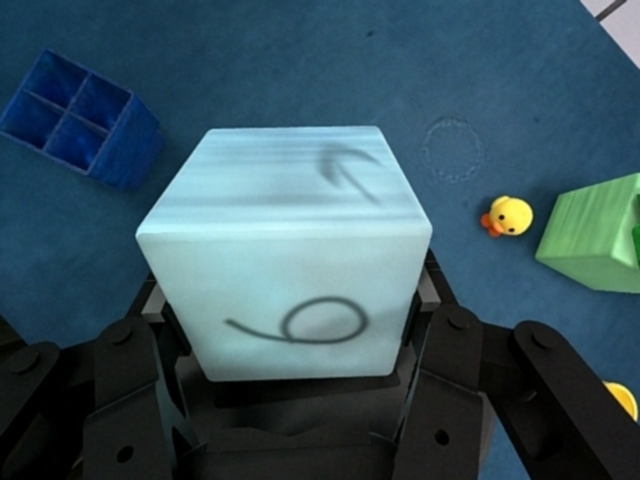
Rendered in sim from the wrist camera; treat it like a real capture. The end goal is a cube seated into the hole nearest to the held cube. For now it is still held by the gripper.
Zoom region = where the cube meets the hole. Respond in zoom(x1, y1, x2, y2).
zoom(70, 70, 460, 460)
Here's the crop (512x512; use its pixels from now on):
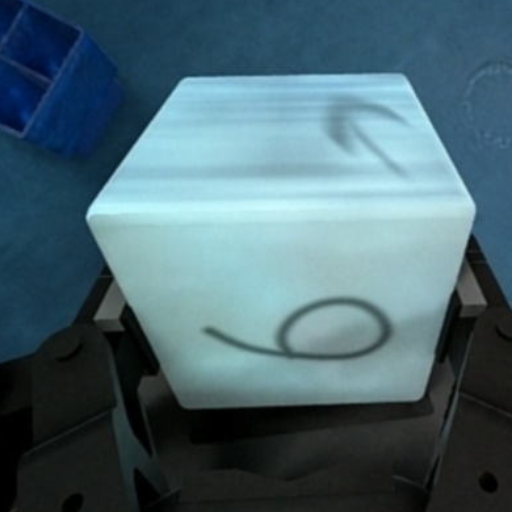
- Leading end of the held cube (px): [303, 309]
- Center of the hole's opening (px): [306, 337]
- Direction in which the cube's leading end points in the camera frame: [-0.01, 0.78, 0.63]
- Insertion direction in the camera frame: [0.00, 0.88, 0.47]
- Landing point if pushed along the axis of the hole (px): [304, 336]
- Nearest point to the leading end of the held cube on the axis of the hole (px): [305, 310]
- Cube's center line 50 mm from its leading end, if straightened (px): [298, 177]
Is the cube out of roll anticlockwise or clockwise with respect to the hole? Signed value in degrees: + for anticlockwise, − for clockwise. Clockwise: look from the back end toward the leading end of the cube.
-5
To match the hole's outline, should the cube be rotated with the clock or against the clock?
against
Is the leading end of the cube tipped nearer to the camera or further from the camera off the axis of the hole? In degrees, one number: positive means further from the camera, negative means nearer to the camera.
10
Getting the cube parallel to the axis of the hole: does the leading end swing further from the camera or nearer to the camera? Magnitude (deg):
Nearer, 10°
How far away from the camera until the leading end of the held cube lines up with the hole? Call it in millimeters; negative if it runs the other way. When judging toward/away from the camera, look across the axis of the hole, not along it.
-0.5
